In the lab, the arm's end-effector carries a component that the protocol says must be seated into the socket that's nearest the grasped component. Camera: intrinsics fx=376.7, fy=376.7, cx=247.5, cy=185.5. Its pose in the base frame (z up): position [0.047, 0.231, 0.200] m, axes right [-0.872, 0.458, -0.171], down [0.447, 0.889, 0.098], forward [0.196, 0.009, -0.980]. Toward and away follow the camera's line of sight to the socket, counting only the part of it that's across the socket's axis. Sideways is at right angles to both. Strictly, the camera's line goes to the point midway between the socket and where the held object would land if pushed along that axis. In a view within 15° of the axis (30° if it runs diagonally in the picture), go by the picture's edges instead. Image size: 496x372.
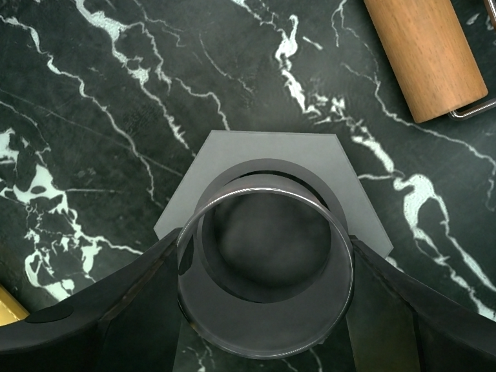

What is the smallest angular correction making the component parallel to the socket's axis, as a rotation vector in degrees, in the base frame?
[8, 4, 0]

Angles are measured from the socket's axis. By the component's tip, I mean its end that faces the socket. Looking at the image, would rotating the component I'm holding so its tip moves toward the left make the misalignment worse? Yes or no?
Yes

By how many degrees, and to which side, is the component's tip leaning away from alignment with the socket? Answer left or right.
9 degrees, left

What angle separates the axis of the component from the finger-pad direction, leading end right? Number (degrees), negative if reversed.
0

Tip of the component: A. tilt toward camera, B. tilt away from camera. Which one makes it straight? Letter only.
B

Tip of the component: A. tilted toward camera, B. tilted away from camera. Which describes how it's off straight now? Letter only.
A

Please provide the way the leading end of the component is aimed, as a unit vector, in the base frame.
[0.07, -0.14, -0.99]

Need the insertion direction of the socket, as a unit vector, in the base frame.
[0.00, 0.00, -1.00]

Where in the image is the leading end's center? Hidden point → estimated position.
(263, 241)

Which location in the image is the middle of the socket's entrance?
(267, 237)

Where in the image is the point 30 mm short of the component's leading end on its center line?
(262, 271)

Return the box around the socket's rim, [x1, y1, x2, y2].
[201, 170, 336, 302]

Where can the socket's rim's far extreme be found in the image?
(237, 294)

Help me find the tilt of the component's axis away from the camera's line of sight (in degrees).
19°

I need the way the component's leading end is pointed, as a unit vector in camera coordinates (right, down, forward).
[0.05, -0.19, 0.98]

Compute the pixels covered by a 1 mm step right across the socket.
2.3

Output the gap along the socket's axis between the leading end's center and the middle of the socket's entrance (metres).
0.0079 m

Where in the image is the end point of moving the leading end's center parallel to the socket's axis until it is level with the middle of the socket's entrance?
(265, 236)
